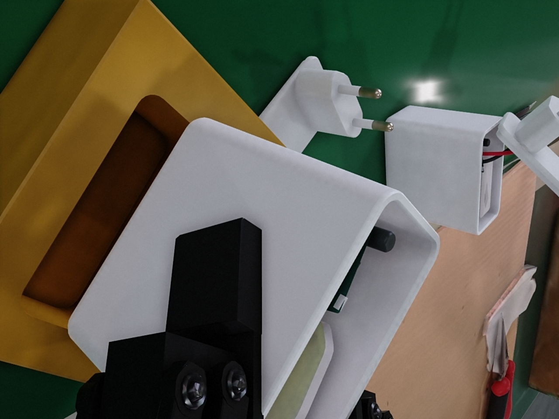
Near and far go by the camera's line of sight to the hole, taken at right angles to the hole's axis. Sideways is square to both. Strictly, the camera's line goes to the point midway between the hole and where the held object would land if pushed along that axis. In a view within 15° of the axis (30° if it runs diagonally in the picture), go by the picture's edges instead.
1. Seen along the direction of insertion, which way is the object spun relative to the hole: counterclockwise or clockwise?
It's spun counterclockwise.
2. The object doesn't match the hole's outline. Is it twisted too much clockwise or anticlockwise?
anticlockwise
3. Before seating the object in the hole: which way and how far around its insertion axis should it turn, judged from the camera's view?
clockwise 4°
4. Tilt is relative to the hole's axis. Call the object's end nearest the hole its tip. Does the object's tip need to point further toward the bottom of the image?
Yes
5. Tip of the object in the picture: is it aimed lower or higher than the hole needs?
higher
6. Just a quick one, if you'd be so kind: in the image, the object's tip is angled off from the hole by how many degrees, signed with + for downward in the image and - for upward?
-7°
